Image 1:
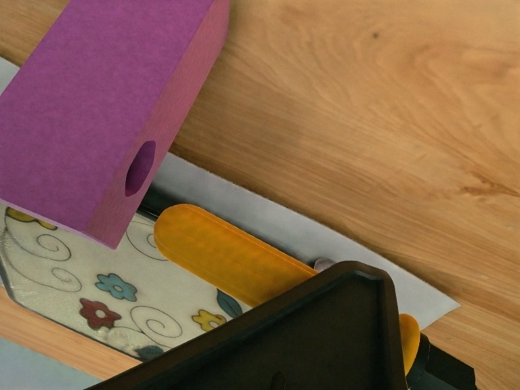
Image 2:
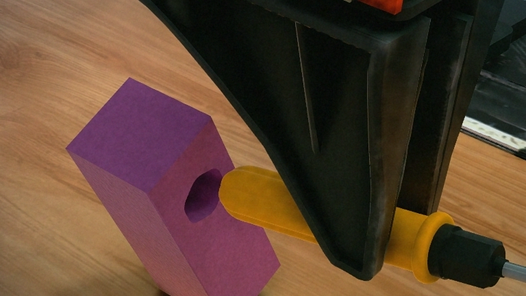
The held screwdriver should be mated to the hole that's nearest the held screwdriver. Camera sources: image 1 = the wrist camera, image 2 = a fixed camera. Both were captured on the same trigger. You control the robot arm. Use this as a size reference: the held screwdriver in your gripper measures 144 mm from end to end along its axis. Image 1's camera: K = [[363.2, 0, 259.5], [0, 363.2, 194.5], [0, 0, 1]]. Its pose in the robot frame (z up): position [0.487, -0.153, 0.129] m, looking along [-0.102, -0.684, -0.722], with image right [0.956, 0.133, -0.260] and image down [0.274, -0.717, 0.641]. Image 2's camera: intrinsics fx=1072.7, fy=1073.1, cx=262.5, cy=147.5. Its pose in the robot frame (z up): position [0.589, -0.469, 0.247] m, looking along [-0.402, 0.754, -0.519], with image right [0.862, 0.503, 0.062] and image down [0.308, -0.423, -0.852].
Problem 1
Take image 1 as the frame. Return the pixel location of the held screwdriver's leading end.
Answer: (160, 219)

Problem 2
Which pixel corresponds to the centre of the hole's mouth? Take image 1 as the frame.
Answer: (140, 168)

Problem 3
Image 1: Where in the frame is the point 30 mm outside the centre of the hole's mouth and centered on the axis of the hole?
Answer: (233, 207)

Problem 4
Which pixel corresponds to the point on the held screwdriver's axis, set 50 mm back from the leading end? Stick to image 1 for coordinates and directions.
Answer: (318, 307)

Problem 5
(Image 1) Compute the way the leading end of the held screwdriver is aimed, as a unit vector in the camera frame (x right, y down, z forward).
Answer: [-0.88, -0.46, 0.14]

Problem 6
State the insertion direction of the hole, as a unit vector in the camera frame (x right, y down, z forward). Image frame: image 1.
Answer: [-0.92, -0.39, -0.01]

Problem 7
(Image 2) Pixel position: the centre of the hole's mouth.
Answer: (204, 195)

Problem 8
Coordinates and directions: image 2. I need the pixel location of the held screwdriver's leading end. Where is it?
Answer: (225, 186)

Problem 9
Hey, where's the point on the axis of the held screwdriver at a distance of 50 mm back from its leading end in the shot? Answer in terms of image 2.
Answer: (365, 227)

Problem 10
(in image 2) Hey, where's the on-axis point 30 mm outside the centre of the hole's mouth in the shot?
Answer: (277, 234)

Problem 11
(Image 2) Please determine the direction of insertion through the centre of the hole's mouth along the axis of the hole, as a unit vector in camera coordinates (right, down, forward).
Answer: [-0.77, -0.37, 0.52]

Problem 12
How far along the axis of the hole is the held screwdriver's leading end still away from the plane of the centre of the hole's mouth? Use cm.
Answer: 1.2 cm

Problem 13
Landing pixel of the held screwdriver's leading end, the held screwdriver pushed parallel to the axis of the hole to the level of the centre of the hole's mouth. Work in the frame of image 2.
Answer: (196, 171)

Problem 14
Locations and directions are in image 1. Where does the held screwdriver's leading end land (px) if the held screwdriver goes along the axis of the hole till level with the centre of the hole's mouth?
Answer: (120, 203)

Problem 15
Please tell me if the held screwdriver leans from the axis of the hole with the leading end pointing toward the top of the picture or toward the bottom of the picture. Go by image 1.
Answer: up

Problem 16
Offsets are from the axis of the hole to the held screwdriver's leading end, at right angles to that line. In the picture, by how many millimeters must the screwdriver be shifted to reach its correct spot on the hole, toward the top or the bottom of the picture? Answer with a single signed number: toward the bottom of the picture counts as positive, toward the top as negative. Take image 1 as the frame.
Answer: -12 mm

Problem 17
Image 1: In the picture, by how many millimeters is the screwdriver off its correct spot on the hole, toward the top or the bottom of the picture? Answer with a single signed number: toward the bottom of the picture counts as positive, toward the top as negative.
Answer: +12 mm

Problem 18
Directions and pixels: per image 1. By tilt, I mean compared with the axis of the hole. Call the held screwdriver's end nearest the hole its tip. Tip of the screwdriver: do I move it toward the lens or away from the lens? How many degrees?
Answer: Toward the lens, 8°

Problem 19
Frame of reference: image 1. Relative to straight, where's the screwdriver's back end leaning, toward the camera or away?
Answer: It's leaning toward the camera.

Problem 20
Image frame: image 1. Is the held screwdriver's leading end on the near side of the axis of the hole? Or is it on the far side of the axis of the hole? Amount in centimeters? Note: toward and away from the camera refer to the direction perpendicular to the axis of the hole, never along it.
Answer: near side, 0.4 cm

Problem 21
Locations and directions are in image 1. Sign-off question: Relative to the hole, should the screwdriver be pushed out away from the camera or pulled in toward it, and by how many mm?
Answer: Out away from the camera, 4 mm
